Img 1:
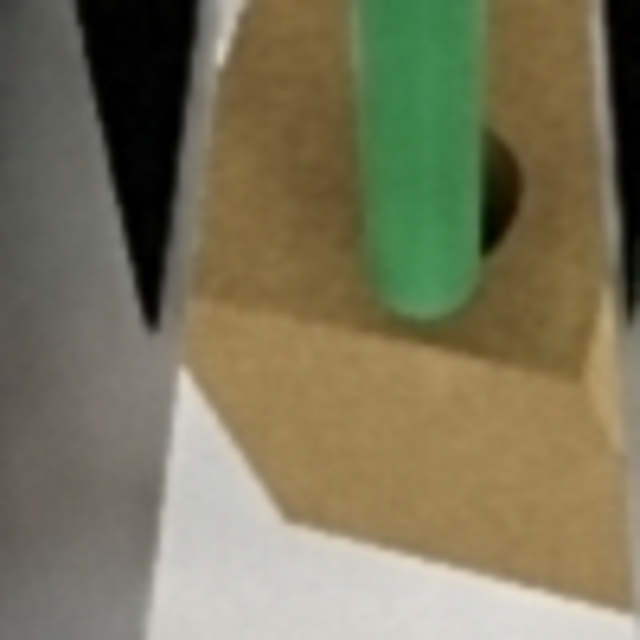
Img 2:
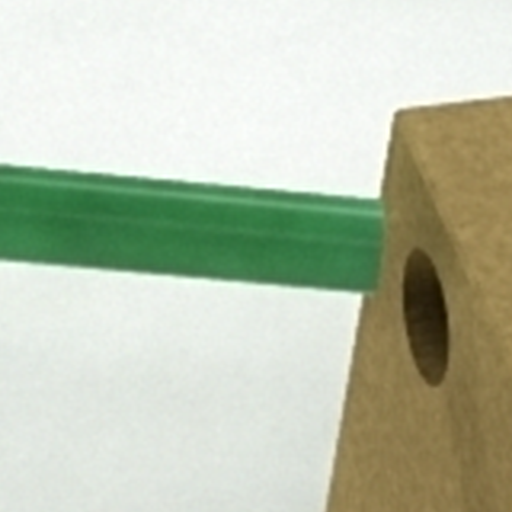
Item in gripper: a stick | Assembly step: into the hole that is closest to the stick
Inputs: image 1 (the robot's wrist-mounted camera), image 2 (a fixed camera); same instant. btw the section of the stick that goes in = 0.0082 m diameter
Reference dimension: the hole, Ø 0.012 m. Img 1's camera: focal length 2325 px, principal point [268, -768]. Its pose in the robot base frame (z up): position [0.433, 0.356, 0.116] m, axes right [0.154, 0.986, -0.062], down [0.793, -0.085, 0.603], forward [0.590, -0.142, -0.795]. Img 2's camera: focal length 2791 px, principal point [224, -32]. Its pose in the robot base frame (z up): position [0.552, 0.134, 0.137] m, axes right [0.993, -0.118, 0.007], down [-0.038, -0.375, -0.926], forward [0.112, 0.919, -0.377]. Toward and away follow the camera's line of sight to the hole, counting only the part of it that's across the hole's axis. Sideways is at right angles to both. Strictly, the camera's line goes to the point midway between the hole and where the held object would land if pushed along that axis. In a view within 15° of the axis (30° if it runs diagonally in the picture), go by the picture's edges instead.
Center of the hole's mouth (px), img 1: [445, 195]
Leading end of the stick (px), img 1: [423, 260]
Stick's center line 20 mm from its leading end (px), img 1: [421, 124]
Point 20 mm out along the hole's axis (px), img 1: [369, 41]
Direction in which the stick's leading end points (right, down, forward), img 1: [0.05, 0.74, 0.67]
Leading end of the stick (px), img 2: [377, 247]
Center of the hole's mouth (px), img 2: [425, 317]
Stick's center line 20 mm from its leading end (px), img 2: [138, 226]
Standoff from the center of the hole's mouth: 4.6 mm
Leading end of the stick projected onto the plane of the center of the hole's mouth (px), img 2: [429, 240]
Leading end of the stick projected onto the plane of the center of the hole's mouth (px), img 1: [440, 293]
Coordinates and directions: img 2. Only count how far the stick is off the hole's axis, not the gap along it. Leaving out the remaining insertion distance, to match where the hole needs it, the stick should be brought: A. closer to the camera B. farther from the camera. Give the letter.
B
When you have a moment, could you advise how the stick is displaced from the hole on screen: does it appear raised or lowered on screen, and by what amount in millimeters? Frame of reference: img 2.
Raised, 6.4 mm
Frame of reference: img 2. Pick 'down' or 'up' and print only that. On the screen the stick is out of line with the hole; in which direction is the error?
up
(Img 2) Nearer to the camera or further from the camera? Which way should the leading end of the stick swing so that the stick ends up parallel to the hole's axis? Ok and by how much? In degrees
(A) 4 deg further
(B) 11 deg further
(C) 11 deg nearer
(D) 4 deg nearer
B
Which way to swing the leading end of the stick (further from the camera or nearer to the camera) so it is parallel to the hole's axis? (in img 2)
Further
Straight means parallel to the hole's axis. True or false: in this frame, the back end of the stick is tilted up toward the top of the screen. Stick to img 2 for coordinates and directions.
True
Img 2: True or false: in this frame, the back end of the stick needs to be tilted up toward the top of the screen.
False
